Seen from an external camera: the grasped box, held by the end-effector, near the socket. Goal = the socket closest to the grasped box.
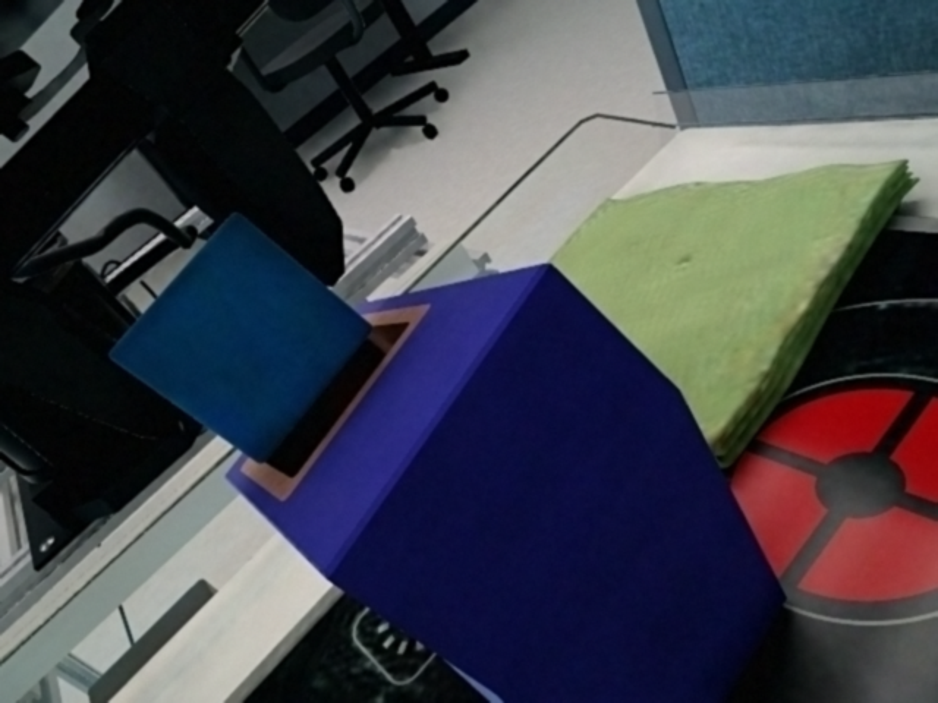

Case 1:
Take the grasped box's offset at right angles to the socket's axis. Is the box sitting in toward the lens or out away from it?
in
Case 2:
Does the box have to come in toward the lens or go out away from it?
out
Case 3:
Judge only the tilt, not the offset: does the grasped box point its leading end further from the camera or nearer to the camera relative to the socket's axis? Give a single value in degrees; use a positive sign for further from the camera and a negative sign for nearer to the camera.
0
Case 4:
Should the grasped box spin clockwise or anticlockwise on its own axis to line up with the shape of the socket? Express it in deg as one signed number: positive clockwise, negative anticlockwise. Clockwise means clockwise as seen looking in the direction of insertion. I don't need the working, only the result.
-8
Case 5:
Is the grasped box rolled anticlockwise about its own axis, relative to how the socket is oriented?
no
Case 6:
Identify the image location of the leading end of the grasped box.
(306, 383)
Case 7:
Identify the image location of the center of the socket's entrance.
(327, 393)
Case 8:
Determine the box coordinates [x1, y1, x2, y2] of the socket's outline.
[254, 320, 412, 480]
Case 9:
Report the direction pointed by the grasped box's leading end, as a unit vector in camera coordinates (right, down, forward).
[0.71, 0.62, 0.34]
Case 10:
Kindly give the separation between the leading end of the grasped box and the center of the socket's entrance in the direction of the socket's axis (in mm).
4.8 mm
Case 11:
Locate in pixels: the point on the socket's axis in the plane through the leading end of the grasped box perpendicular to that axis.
(308, 378)
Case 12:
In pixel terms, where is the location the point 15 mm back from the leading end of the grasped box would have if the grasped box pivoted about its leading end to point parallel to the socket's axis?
(241, 332)
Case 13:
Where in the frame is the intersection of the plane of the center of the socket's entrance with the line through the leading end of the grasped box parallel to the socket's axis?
(326, 399)
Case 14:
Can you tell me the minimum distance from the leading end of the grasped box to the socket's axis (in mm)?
2.2 mm
